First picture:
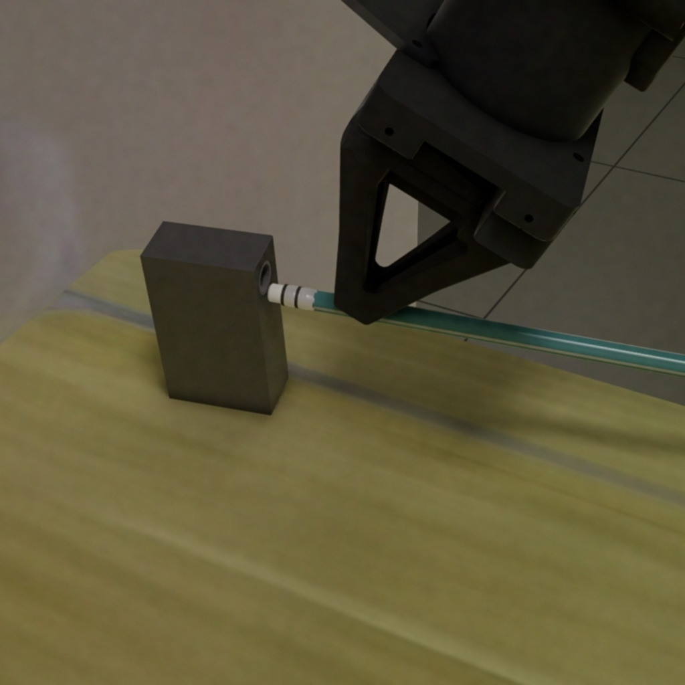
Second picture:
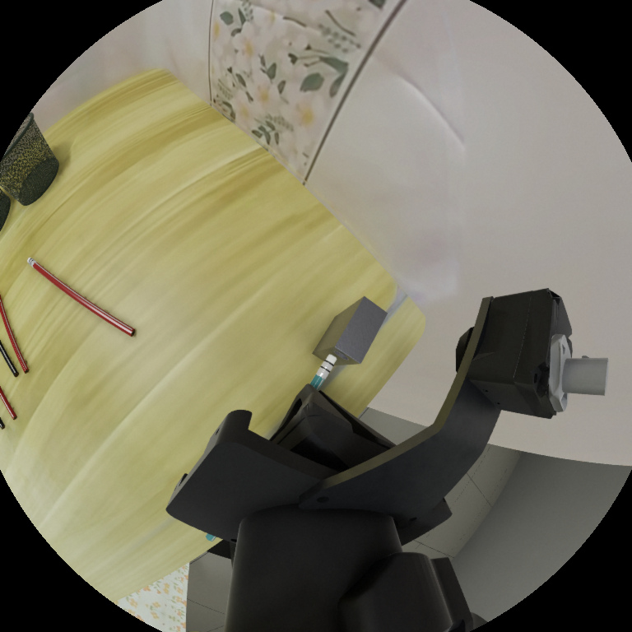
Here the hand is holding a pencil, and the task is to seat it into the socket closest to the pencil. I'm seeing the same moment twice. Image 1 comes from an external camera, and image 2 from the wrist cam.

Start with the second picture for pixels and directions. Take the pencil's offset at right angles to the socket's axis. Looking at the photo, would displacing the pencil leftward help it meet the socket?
No

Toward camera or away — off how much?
1.8 mm away from the camera.

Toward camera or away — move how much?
1.8 mm toward the camera.

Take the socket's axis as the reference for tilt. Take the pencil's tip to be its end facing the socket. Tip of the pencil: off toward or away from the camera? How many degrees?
Toward, 3°

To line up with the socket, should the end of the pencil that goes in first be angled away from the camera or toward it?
away
